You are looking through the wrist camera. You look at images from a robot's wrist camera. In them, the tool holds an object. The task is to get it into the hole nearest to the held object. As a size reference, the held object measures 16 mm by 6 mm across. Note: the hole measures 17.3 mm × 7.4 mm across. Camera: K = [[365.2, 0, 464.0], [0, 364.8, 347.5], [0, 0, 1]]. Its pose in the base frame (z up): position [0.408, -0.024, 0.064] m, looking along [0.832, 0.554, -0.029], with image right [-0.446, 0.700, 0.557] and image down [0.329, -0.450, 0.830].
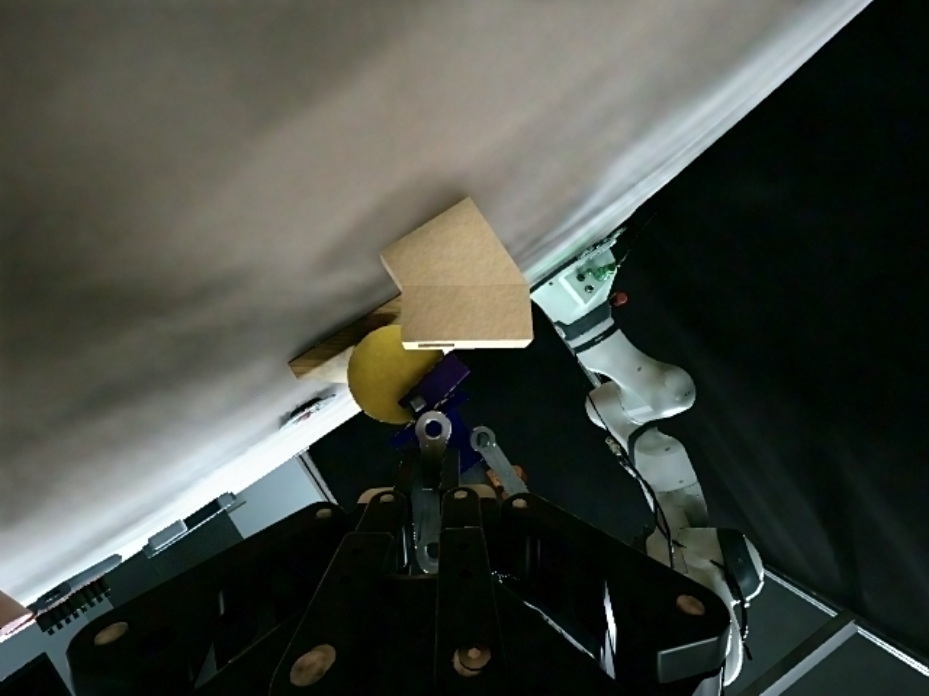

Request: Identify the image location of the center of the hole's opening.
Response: (435,345)

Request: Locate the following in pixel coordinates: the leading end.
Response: (433,411)

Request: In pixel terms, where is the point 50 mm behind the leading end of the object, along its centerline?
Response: (434,527)

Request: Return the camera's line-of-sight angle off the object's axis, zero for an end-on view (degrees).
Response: 88°

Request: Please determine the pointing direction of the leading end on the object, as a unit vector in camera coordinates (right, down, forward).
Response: [-0.03, -0.98, 0.20]

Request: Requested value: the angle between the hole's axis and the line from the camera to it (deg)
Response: 76°

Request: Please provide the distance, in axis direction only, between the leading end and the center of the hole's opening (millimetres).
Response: 30.3 mm

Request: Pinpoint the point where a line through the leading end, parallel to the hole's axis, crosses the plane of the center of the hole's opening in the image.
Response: (432,347)

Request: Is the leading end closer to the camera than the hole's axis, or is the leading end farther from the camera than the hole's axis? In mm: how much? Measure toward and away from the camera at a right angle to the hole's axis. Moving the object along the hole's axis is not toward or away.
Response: Hard to tell from this view: somewhere between 2.0 mm closer and 11.0 mm farther. I'd look again from closer, or from another side.

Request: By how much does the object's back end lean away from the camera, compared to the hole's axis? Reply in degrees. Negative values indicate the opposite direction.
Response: +2

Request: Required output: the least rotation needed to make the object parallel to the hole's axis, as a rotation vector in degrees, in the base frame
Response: [1, -2, -1]

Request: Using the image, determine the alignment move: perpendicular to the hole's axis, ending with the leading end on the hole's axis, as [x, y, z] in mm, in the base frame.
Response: [-4.0, -0.3, 0.4]

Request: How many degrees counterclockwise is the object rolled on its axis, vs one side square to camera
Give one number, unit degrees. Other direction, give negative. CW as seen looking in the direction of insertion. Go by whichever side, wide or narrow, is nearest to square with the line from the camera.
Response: +5

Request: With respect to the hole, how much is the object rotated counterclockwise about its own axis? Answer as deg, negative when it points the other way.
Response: +4
